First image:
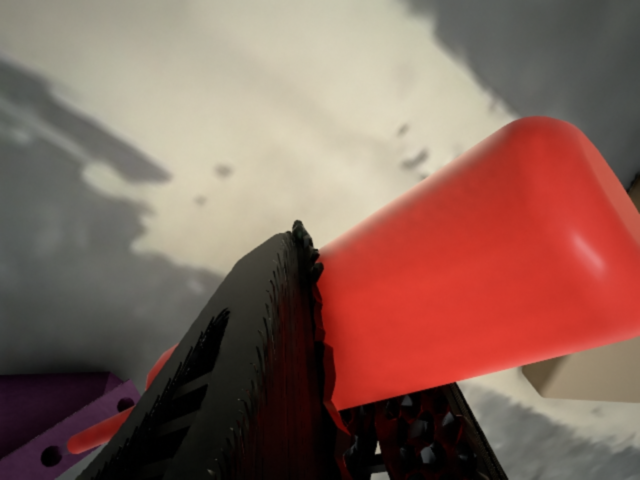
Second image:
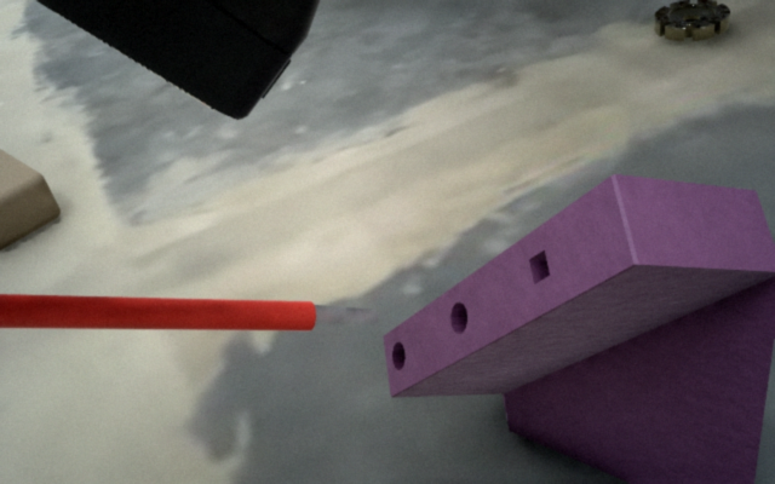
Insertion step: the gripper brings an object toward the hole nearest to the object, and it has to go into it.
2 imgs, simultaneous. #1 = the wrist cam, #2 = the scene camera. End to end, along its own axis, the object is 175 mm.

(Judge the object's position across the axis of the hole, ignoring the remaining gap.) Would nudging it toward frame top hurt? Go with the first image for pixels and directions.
No

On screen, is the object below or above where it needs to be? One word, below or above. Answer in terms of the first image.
below

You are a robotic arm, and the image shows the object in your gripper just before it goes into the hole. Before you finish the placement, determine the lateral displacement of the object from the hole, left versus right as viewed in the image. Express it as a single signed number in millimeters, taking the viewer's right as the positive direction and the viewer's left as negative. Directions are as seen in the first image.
-1.6 mm
